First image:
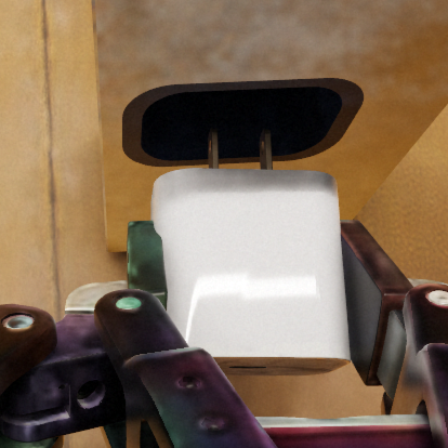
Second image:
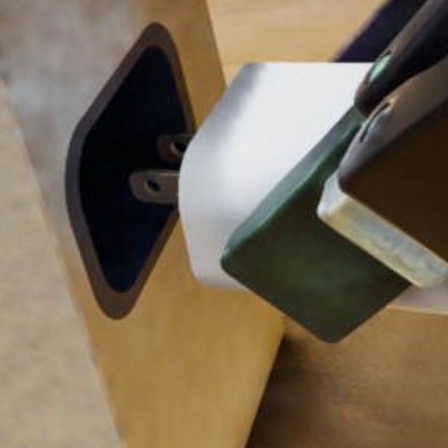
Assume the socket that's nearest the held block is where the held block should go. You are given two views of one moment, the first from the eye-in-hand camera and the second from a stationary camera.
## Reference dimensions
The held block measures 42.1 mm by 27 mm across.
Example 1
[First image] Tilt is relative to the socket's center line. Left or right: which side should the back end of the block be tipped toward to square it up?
Right
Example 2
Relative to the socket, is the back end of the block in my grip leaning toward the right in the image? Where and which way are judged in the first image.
No
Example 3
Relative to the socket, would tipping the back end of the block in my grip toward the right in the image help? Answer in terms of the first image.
Yes
